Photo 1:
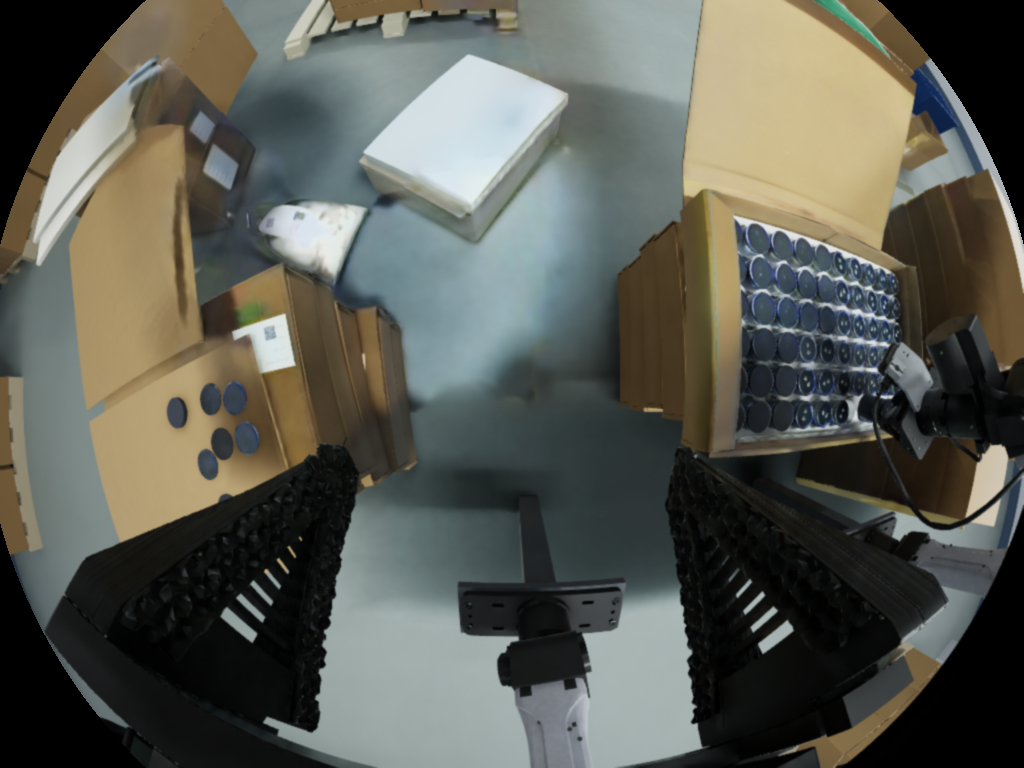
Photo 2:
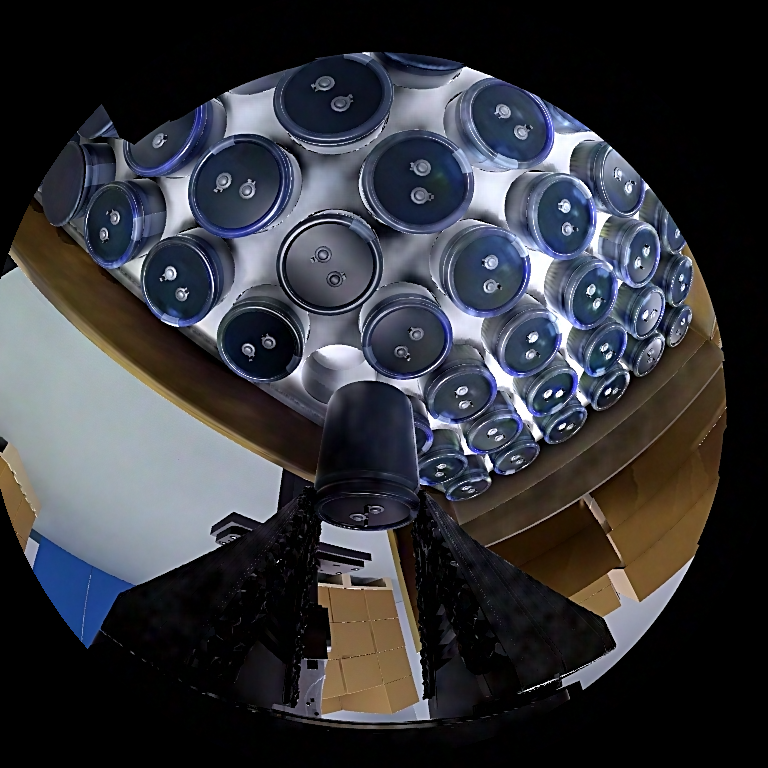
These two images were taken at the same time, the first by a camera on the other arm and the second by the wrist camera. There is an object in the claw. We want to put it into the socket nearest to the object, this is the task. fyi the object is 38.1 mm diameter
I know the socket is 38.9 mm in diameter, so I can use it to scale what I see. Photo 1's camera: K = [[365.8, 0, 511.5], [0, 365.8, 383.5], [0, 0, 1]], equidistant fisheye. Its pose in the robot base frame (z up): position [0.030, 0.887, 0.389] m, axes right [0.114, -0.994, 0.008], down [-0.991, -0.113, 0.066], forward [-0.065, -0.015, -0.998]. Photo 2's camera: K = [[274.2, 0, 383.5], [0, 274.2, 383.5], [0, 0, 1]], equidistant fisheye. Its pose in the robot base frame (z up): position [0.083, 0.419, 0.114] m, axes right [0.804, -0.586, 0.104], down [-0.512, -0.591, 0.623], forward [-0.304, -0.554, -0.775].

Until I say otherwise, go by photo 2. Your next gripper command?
Swing the object's tail end 5 degrees right and 3 degrees towards the camera, pivoting on its leading end. Shift the object 14.7 mm left. Then push it straight in.
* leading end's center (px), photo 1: (864, 405)
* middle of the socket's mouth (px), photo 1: (848, 410)
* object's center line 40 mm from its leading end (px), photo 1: (882, 411)
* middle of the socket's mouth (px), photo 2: (338, 377)
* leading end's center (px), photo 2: (369, 410)
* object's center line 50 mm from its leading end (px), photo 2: (366, 515)
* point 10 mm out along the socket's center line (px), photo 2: (338, 390)
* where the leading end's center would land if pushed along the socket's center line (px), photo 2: (366, 377)
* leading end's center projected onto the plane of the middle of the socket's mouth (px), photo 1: (852, 404)

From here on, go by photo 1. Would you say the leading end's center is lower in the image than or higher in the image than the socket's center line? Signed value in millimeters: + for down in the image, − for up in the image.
-11.5

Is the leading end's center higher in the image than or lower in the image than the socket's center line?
higher
